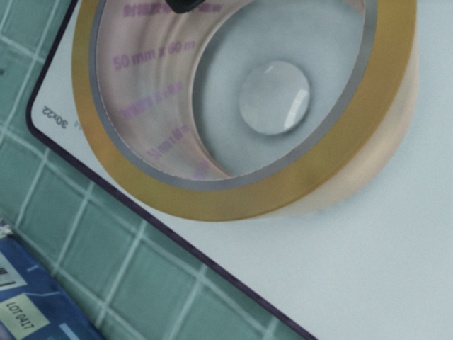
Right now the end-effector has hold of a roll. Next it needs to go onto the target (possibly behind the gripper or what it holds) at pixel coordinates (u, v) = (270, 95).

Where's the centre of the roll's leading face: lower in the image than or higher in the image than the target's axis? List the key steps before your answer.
Leading end at (279, 88), target at (270, 95)
Gap along the axis ≈ 2.7 mm
Pushed straight on, it lands at (281, 90)
Its miss has a component of 4.5 px toward the top of the picture
Scale that way ≈ 2.59 px/mm
Offset = 4.5 / 2.59 = 1.7 mm
Answer: higher
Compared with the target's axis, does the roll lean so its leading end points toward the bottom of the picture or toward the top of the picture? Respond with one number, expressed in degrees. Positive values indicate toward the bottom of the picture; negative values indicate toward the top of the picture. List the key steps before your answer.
Leading end at (279, 88)
50 mm back along its center line: (220, 41)
If it were straight, that would be at (219, 42)
The difference has a component of 1.0 px toward the top of the picture
At about 3.67 px/mm, that's 1.0 / 3.67 = 0.3 mm
Its rear end leans asin(0.3 / 50) = 0° that way
Answer: 0
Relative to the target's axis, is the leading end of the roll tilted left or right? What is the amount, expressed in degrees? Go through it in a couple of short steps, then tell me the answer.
Leading end at (279, 88)
50 mm back along its center line: (220, 41)
If it were straight, that would be at (219, 42)
The difference has a component of 1.5 px right
At about 3.43 px/mm, that's 1.5 / 3.43 = 0.4 mm
Its rear end leans asin(0.4 / 50) = 0° that way
Answer: 0°
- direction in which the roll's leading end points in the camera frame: [0.42, 0.08, 0.90]
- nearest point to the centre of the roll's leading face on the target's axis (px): (267, 94)
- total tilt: 1°
